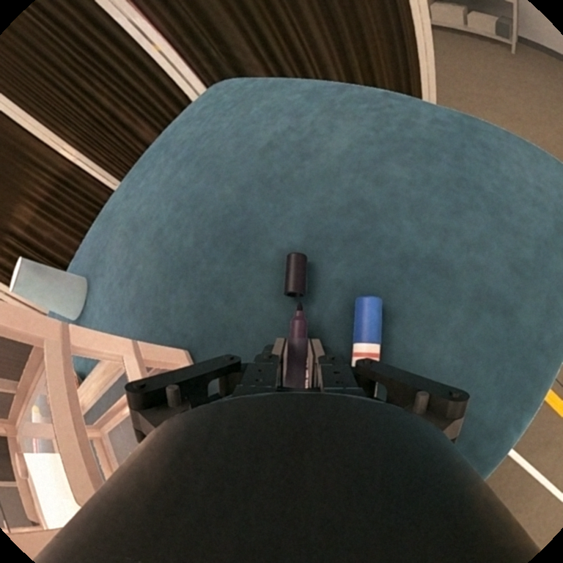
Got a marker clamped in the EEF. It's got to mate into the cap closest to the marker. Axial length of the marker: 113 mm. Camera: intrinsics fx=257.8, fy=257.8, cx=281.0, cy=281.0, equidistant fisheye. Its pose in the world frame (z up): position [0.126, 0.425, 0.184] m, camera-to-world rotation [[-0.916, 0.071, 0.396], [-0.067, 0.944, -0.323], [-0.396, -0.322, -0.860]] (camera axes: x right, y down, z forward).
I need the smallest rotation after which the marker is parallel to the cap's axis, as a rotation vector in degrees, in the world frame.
[3, 0, 1]
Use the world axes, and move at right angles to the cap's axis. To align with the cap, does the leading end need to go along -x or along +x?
+x
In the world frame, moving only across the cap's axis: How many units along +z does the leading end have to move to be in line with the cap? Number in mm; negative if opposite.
-9
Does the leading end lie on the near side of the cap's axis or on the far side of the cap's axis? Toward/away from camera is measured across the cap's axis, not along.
Near side
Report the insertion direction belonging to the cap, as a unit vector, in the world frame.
[0.00, -1.00, 0.00]
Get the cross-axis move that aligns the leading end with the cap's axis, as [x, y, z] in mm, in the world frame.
[7.5, 0.0, -8.7]
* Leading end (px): (299, 302)
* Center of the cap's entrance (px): (295, 294)
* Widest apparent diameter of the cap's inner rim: 17 px
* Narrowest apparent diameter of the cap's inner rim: 5 px
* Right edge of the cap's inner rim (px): (303, 295)
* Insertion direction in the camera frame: [0.07, -0.94, 0.32]
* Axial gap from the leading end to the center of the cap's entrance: 8 mm
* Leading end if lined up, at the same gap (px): (294, 305)
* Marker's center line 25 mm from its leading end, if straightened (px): (298, 337)
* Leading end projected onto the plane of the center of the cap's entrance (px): (300, 291)
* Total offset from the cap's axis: 11 mm
